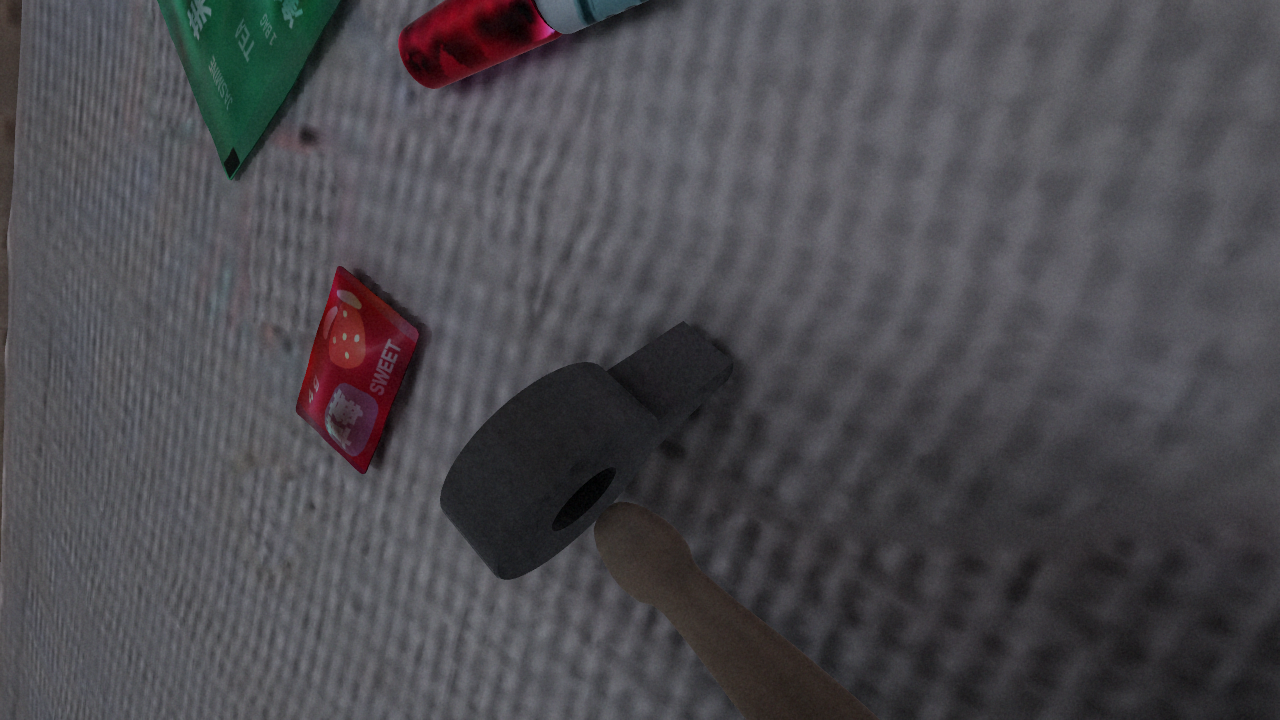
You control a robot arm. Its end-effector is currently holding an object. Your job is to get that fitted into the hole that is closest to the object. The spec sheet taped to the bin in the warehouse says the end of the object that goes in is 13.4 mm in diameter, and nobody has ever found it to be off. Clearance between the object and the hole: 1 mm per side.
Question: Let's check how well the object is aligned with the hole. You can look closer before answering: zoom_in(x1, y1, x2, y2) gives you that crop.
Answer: zoom_in(520, 340, 900, 720)
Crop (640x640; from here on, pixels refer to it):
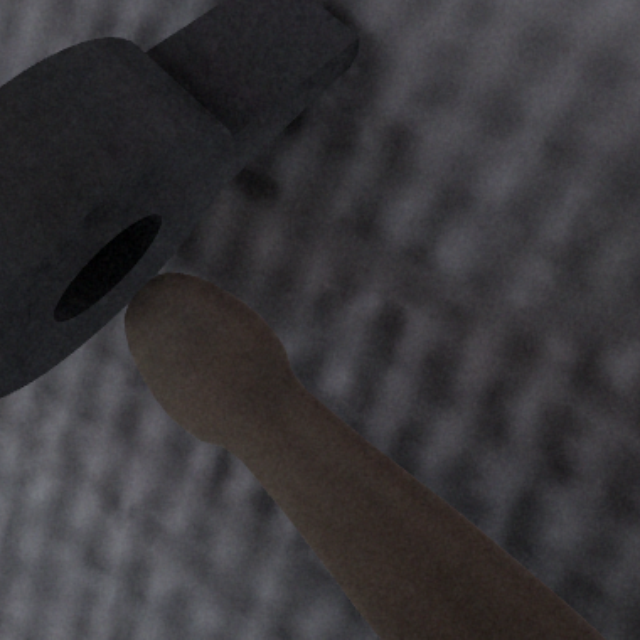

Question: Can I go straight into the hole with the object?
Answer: No. Swing the object's back end 4° toward the viewer, pivoting on its leading end. Move the object 0.8 mm to the left. Then slide it straight in.

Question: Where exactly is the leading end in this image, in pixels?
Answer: [140, 289]

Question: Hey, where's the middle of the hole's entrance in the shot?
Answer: [109, 268]

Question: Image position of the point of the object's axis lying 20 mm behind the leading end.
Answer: [280, 432]

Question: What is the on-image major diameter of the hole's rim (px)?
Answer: 148

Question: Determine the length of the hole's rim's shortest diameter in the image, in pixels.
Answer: 36

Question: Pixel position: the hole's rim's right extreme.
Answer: [161, 216]

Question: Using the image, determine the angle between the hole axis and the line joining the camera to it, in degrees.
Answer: 76

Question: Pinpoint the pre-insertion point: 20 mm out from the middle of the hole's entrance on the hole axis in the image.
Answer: [243, 409]

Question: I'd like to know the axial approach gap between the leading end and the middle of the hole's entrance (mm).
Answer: 4.1

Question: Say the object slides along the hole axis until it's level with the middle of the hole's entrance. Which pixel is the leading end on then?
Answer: [114, 262]

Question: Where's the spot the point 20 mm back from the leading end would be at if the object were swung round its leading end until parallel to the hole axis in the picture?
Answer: [279, 434]

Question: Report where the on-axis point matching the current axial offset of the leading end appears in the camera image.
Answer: [135, 295]
